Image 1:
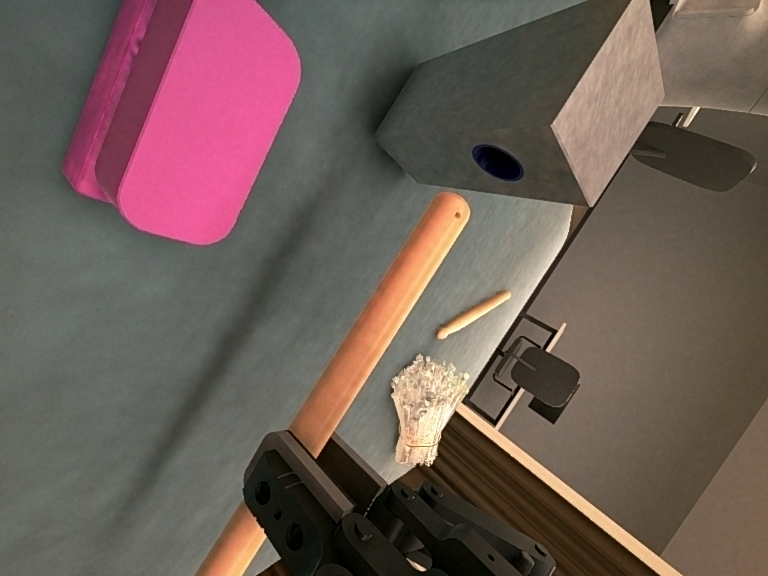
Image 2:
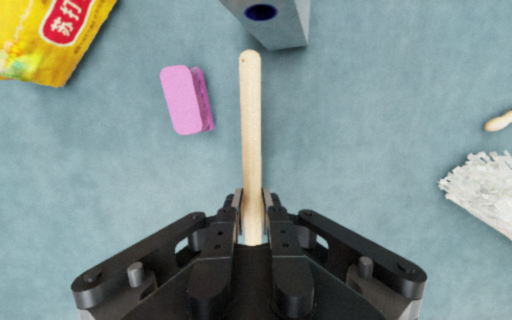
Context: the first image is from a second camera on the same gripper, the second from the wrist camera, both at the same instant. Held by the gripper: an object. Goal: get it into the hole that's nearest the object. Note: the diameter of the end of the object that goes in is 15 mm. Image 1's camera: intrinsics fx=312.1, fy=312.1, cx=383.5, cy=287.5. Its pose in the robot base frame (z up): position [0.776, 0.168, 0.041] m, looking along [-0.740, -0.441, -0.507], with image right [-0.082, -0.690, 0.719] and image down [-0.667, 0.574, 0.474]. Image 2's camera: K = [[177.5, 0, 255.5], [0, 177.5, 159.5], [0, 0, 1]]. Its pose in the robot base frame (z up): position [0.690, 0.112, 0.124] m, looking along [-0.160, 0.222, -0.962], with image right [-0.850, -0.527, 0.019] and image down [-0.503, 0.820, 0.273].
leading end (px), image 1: (457, 197)
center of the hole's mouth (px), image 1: (497, 163)
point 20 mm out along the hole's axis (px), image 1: (468, 208)
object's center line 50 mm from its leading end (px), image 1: (384, 312)
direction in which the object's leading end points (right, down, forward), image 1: [0.53, -0.84, -0.02]
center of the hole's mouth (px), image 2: (260, 13)
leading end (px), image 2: (249, 50)
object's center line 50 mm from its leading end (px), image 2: (251, 124)
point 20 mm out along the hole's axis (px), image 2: (261, 48)
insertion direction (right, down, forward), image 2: [-0.01, -0.96, -0.27]
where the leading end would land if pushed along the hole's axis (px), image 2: (248, 15)
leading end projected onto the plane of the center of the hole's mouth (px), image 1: (488, 149)
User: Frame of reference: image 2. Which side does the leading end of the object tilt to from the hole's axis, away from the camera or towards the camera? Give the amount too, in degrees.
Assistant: 0 degrees
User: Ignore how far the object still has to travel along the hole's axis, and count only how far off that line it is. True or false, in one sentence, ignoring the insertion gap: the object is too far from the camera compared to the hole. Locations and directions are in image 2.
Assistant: True, it is too far from the camera.
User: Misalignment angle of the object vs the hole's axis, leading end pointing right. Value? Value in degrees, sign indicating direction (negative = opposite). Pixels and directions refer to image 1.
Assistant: 0
